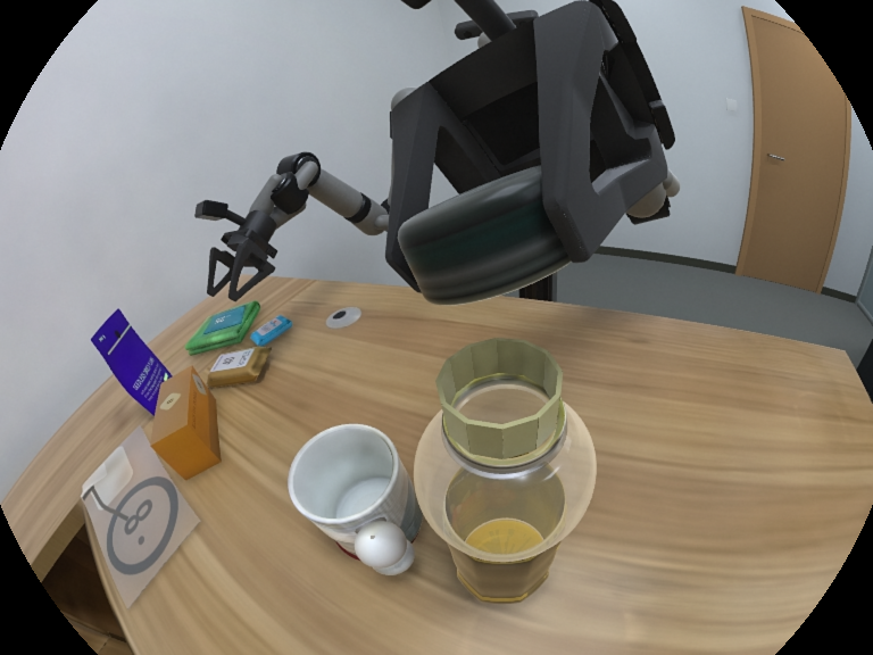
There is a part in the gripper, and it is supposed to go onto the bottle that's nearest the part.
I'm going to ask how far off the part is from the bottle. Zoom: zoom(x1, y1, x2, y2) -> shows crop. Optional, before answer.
zoom(340, 150, 700, 510)
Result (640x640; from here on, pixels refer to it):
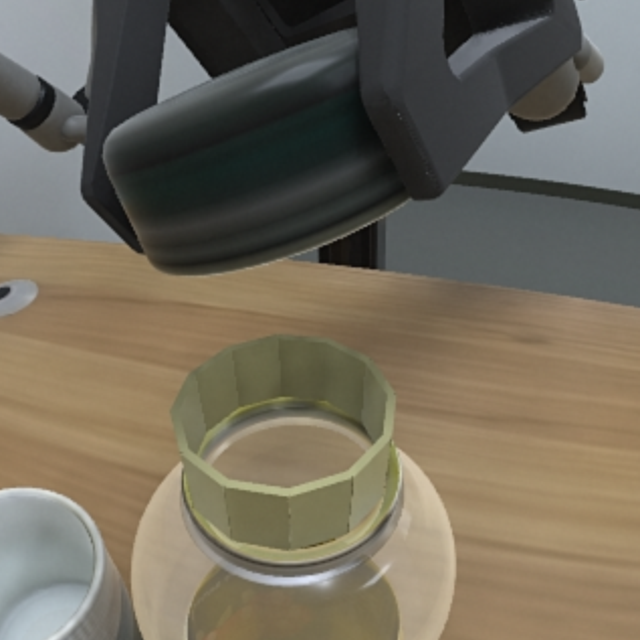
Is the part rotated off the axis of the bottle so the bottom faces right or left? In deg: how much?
16 degrees right
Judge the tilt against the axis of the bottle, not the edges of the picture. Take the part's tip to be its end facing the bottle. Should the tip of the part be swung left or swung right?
It should be swung left.
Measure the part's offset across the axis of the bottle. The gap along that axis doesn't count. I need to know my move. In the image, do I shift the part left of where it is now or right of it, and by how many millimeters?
Left of it, 3.4 mm
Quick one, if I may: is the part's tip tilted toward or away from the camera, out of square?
Toward
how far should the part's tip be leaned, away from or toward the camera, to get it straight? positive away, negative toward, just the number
+9°
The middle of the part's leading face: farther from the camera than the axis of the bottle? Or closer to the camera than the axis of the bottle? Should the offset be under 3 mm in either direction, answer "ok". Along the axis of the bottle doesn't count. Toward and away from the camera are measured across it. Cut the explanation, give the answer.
farther
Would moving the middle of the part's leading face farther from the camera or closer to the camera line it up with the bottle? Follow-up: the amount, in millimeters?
5.7 mm closer
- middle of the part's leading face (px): x=293, y=198
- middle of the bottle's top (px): x=283, y=403
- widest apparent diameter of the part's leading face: 314 px
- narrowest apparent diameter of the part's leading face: 90 px
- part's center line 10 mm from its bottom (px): x=265, y=129
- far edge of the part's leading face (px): x=292, y=163
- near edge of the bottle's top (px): x=284, y=496
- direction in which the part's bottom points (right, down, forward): [0.41, 0.84, 0.36]
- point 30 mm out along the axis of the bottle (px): x=270, y=231
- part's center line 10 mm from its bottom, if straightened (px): x=287, y=126
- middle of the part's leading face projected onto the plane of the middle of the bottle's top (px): x=303, y=378
